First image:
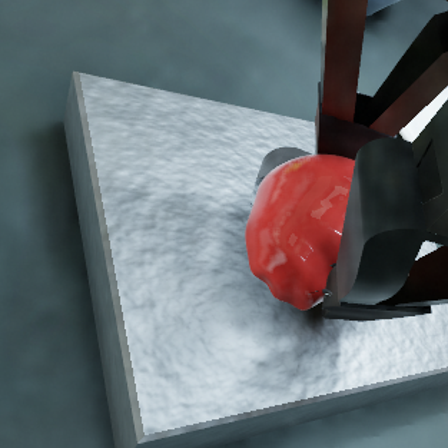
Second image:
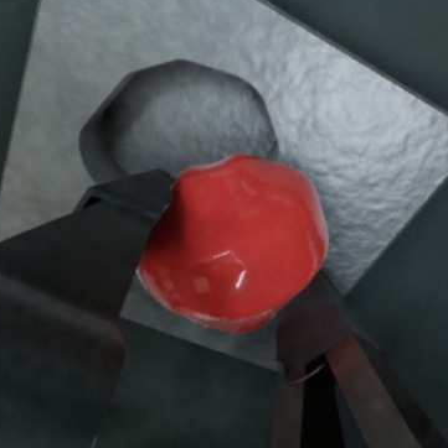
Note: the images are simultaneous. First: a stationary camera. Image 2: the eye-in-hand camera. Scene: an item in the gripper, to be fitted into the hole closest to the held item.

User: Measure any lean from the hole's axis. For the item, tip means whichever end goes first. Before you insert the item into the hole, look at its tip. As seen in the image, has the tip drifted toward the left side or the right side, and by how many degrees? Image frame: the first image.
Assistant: The left side, 6 degrees
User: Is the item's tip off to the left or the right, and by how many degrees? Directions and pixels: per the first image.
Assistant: The left, 6°
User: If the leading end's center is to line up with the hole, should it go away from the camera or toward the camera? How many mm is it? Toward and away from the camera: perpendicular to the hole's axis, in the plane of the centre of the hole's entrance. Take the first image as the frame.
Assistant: Away, 24 mm
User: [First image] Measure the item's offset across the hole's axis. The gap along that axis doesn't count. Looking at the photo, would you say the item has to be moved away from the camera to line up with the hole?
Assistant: Yes
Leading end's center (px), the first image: (325, 245)
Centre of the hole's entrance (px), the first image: (327, 208)
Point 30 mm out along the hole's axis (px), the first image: (366, 154)
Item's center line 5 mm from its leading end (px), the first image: (334, 238)
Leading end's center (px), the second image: (234, 241)
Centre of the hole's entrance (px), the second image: (184, 163)
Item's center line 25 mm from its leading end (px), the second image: (239, 301)
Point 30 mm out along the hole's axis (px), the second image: (159, 220)
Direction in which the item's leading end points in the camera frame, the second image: [-0.10, -0.49, 0.87]
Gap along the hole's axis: 8 mm
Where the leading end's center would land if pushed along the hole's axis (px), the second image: (236, 225)
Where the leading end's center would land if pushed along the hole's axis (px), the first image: (314, 259)
